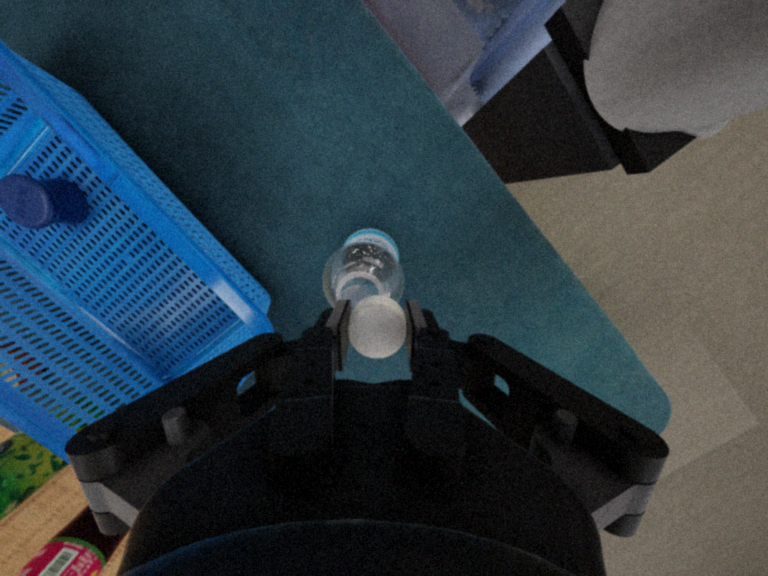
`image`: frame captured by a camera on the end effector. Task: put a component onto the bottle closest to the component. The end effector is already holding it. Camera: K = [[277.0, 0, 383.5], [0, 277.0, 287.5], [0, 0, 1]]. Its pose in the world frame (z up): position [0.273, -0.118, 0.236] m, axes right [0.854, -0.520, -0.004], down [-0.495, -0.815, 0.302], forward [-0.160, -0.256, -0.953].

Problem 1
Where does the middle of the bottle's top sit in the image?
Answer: [357, 305]
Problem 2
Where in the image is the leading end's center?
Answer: [377, 321]
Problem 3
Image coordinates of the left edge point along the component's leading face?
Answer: [350, 317]
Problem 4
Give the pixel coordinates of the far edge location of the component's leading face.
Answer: [373, 347]
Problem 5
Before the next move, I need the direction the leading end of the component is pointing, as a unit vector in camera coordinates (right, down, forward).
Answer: [0.00, -0.18, 0.98]
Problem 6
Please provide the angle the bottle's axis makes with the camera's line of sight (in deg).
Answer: 22
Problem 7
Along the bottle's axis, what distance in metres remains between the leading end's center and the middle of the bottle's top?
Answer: 0.010 m
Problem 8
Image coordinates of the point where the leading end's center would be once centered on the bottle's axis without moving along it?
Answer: [356, 311]
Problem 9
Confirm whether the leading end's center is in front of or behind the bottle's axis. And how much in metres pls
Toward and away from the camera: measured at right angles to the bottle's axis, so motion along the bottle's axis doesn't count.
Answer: 0.004 m behind
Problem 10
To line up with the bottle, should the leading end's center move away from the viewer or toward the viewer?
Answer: toward
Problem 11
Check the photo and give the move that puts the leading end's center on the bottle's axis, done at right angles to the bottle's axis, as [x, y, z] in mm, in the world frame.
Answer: [-7.0, 11.6, 0.0]
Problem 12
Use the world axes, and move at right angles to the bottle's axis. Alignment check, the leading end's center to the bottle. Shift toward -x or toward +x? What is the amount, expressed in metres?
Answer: 0.007 m -x
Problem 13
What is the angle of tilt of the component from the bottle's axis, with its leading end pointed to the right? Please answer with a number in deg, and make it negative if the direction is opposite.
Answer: 1
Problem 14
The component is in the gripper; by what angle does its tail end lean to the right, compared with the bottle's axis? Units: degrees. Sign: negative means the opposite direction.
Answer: -1
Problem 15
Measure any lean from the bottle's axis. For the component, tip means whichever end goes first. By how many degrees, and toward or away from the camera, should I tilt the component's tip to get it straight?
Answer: 7 degrees, toward the camera.
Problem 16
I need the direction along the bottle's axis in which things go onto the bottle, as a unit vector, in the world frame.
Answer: [0.00, 0.00, -1.00]
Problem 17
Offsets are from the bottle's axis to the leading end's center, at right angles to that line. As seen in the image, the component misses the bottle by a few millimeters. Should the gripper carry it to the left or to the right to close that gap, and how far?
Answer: To the left, 13 mm
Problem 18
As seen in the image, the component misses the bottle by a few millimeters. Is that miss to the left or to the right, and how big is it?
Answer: To the right, 13 mm
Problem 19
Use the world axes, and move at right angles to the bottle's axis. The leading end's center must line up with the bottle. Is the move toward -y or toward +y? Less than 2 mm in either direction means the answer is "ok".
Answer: +y
